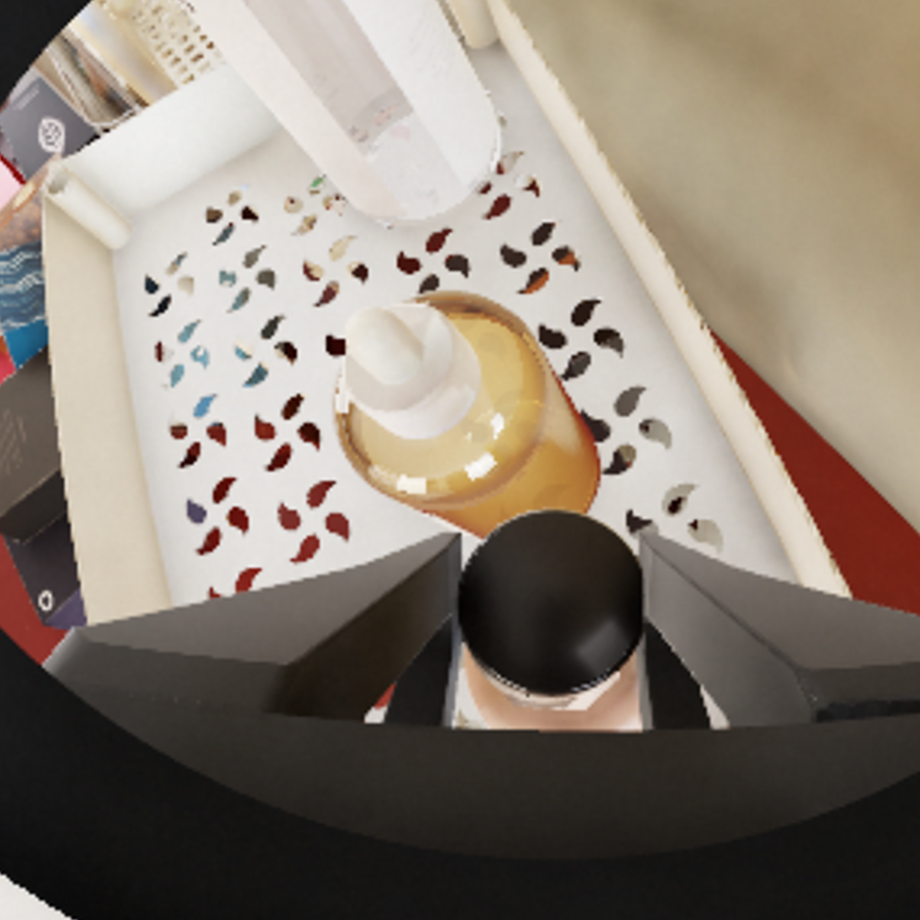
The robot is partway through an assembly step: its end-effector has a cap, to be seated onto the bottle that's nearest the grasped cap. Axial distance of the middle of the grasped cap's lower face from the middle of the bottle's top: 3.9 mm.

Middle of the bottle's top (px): [543, 645]
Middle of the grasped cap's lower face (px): [546, 619]
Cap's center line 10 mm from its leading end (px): [546, 611]
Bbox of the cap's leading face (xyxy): [461, 537, 630, 702]
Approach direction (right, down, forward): [0.25, 0.39, 0.88]
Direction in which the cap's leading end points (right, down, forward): [0.03, 0.41, 0.91]
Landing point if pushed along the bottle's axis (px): [551, 621]
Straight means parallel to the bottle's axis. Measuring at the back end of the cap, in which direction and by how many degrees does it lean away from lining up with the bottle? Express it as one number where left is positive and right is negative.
-13°
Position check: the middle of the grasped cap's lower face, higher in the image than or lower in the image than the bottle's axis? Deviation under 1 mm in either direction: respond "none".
Higher
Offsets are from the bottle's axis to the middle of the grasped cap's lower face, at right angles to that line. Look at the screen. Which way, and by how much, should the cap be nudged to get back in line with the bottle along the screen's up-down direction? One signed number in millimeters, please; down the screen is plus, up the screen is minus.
+3.8 mm
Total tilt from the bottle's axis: 13 deg
